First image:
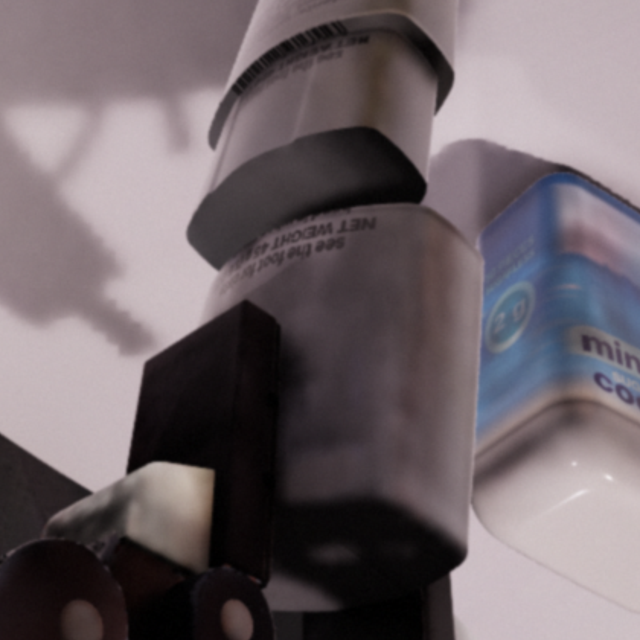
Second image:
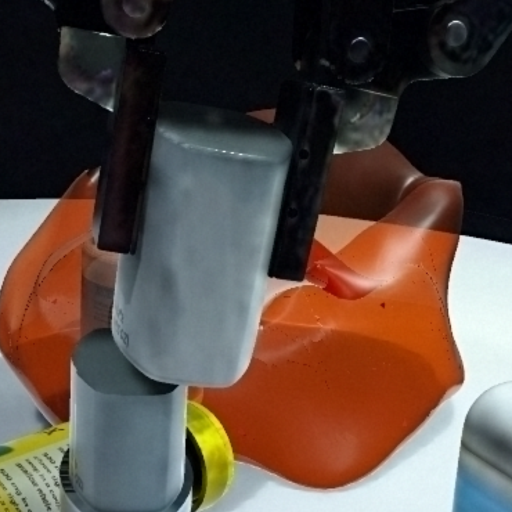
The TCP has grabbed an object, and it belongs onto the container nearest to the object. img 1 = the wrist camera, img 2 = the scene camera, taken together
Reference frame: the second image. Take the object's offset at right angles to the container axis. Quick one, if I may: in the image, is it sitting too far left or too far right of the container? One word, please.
right

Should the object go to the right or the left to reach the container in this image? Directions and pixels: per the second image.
The left

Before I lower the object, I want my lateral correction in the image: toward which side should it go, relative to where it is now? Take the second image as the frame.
The left.

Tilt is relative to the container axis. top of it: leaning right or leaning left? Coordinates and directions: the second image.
right

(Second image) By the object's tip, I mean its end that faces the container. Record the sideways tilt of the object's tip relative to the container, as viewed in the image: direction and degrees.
Left, 5°

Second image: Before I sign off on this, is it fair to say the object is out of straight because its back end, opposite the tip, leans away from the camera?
No
